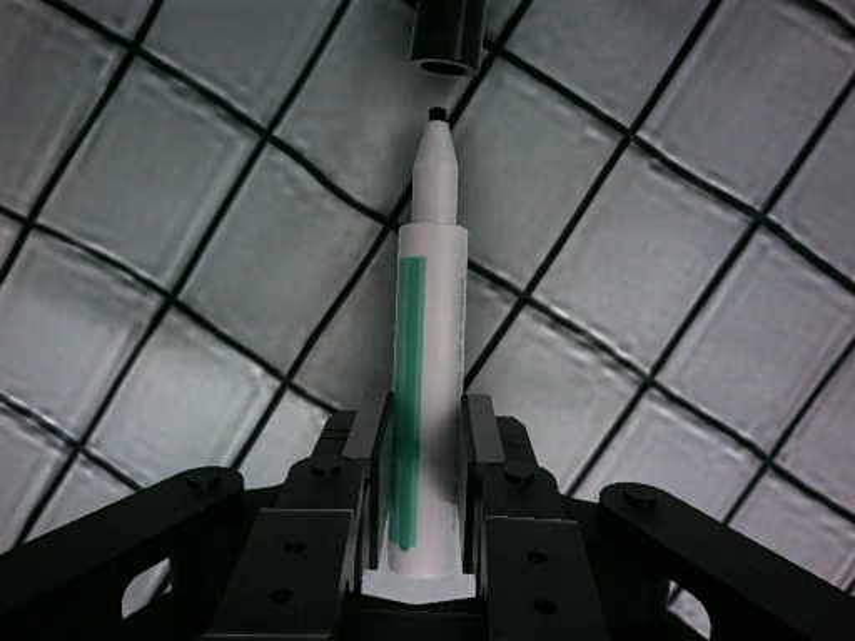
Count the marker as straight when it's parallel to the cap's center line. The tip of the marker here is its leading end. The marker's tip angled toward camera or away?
away
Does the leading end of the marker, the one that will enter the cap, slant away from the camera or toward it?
away
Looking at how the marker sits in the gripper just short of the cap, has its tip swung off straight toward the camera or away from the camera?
Its tip has swung 11° away from the camera.
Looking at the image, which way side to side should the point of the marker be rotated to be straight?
Right
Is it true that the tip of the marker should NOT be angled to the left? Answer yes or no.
yes
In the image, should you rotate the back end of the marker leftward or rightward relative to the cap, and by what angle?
Leftward, 5°
